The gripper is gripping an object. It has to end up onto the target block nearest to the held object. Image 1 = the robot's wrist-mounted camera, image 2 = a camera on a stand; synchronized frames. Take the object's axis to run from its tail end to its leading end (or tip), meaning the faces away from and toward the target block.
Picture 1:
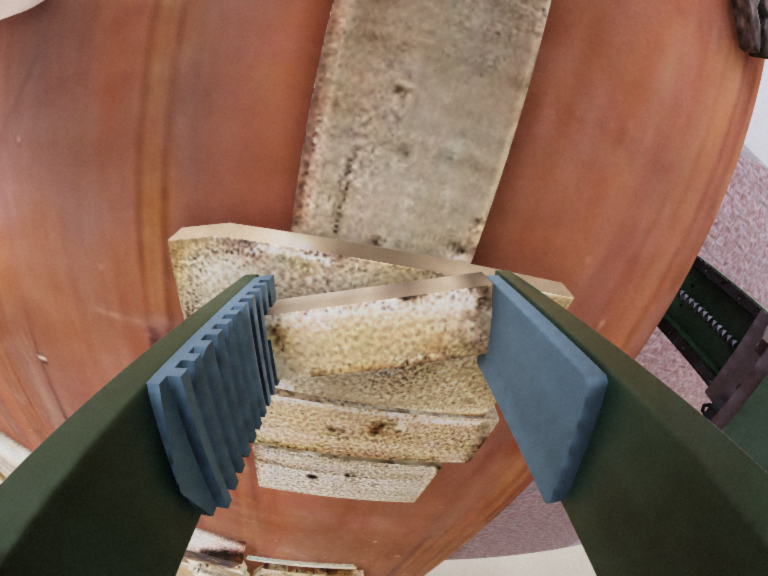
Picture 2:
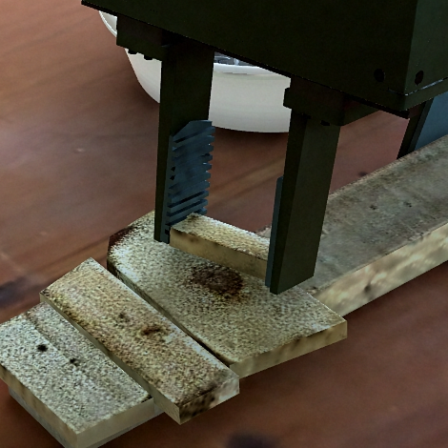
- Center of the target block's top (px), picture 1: [363, 340]
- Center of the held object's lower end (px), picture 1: [378, 318]
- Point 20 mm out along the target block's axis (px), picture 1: [362, 398]
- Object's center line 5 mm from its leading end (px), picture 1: [378, 328]
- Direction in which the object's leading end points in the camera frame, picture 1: [-0.03, -0.35, 0.93]
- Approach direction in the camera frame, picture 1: [-0.04, -0.51, 0.86]
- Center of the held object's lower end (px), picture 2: [233, 257]
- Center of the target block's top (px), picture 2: [208, 278]
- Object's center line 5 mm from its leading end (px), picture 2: [234, 246]
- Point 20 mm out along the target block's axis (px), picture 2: [206, 238]
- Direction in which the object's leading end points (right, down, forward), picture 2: [0.00, 0.89, 0.46]
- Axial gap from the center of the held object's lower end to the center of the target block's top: 5.5 mm
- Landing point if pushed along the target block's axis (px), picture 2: [233, 268]
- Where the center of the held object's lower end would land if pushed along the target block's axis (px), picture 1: [377, 305]
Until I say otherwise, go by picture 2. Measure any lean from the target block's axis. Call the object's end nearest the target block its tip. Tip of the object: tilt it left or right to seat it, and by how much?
Right by 6°
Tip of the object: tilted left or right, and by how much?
Left by 6°
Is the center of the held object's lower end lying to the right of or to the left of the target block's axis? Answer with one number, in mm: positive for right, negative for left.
10.1
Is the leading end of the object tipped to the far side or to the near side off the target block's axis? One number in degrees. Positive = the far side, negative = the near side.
-8
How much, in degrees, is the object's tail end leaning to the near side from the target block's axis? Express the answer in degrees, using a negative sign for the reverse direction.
-8
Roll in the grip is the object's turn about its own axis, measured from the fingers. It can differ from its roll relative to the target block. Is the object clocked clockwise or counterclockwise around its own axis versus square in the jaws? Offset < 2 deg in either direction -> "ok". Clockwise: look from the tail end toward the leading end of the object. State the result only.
Counterclockwise
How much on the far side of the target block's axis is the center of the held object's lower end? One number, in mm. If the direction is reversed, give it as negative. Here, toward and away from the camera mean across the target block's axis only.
5.8
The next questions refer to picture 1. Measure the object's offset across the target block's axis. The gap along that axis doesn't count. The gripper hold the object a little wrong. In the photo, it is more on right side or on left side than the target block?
Right side
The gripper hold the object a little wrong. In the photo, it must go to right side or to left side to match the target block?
Left side
